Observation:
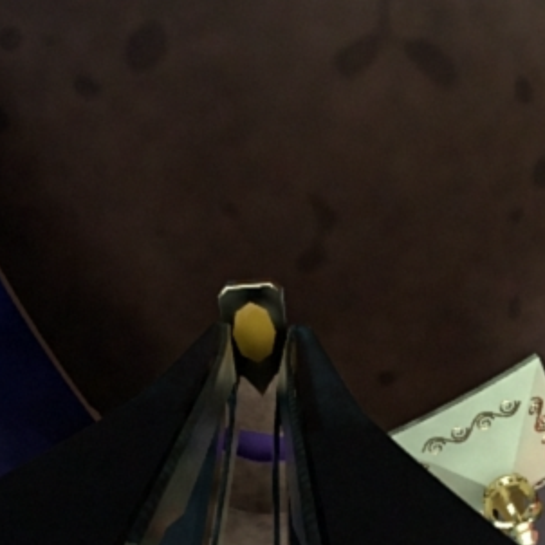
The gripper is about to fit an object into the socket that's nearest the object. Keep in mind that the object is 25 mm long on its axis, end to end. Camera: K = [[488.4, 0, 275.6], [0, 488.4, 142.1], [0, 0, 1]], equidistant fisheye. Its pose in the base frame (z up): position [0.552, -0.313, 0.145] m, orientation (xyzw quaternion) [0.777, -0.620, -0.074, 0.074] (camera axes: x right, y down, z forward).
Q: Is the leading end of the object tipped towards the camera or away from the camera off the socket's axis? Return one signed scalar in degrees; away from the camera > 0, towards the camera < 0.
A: -5
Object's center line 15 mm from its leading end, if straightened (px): (277, 336)
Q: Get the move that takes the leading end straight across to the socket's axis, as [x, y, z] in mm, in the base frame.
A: [0.1, -2.8, -7.3]
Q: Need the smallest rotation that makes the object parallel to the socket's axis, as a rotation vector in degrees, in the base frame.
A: [0, -7, -16]
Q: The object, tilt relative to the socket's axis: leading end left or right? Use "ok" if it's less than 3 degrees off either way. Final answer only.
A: Right
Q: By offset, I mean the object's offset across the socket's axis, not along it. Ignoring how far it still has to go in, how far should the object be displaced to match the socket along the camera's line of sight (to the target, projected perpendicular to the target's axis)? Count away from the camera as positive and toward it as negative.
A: +7.5 mm
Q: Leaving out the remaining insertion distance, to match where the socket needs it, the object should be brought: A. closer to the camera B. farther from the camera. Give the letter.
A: B
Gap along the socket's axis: 24.5 mm
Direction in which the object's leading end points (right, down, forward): [0.09, 0.99, 0.08]
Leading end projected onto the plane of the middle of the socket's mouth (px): (243, 467)
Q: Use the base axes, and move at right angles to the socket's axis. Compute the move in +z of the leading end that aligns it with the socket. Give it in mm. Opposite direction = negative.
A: -7.3
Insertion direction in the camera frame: [-0.19, 0.96, 0.21]
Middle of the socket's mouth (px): (257, 447)
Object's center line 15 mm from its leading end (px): (254, 329)
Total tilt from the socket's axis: 18 degrees
